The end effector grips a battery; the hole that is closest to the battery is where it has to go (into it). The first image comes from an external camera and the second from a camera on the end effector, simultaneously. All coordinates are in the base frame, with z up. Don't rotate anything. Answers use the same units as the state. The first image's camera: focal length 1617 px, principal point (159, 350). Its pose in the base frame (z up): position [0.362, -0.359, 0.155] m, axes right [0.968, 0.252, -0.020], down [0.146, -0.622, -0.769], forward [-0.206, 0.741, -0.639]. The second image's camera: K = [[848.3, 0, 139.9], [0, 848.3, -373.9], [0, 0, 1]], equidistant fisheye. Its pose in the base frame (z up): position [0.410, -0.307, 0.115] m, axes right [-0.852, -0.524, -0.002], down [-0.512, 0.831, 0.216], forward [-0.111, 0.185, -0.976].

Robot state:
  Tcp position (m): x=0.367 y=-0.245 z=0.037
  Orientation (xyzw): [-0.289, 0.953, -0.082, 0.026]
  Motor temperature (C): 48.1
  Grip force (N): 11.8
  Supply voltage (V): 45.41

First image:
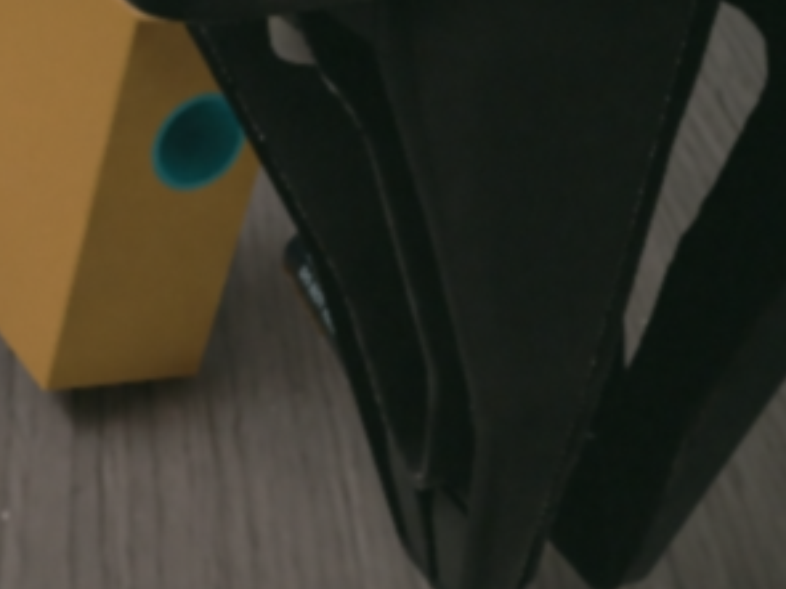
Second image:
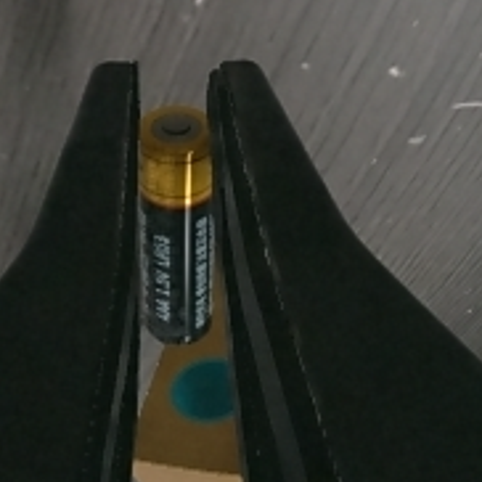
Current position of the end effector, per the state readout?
x=0.367 y=-0.245 z=0.037
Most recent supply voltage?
45.41 V
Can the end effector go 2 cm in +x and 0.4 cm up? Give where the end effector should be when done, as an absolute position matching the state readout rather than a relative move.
x=0.387 y=-0.245 z=0.041
